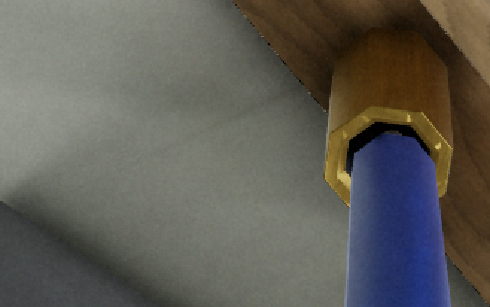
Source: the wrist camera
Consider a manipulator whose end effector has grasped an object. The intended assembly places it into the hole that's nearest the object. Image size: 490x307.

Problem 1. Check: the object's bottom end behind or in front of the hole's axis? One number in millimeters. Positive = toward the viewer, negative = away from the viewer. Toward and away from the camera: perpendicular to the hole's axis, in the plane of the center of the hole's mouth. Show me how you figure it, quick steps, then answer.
Leading end at [391, 139], hole at [387, 164]
Gap along the axis ≈ 4.1 mm
Pushed straight in, it lands at [391, 126]
Its miss has a component of 38.1 px toward the viewer
Scale that way ≈ 6.63 px/mm
Offset = 38.1 / 6.63 = 5.7 mm
So: 5.7
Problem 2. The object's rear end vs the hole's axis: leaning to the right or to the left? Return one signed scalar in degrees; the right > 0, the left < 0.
0
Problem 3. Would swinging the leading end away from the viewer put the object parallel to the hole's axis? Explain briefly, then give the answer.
If it were straight, the object would be seen about 27° from end-on
It's seen about 17° from end-on
Its rear end leans 27 - 17 = 10° toward the viewer, so its leading end points away from the viewer
So: no
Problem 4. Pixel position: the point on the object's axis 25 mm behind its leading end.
[393, 200]
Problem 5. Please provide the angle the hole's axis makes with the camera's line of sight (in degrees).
27
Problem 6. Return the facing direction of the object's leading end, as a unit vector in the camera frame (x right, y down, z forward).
[0.01, -0.16, 0.99]
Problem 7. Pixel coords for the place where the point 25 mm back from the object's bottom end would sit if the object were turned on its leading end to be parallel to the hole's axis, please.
[392, 235]
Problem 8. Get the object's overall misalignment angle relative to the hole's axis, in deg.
10
